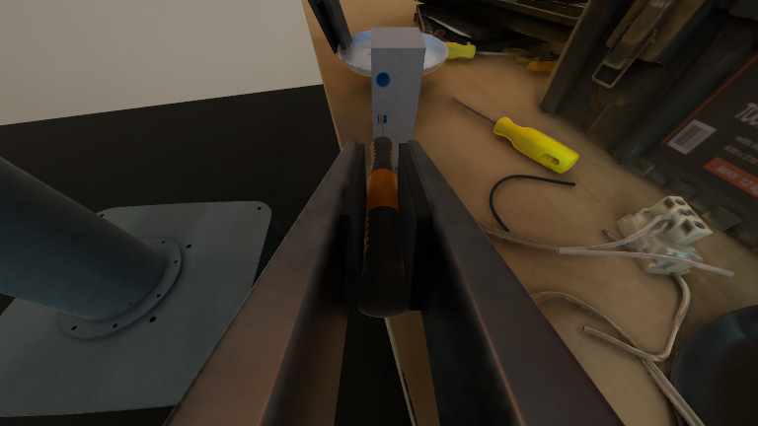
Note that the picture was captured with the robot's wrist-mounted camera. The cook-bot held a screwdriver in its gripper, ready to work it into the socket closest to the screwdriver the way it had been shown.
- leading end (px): x=381, y=115
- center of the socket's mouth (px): x=383, y=79
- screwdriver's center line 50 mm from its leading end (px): x=382, y=154
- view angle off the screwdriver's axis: 23 degrees
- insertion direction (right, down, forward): [-0.02, -0.79, 0.61]
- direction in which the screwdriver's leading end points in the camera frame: [0.00, -0.71, 0.70]
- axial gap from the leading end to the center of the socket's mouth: 3.41 cm
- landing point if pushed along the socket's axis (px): x=380, y=91
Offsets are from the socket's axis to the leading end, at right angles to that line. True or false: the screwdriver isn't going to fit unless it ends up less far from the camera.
True
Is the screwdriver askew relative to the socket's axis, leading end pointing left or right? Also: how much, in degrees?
right, 1 degree
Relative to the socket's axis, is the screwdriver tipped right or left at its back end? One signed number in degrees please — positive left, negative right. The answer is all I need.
1
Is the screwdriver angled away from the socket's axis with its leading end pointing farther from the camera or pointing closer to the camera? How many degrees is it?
farther, 7 degrees
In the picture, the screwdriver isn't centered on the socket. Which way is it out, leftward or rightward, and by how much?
Leftward, 2.7 mm
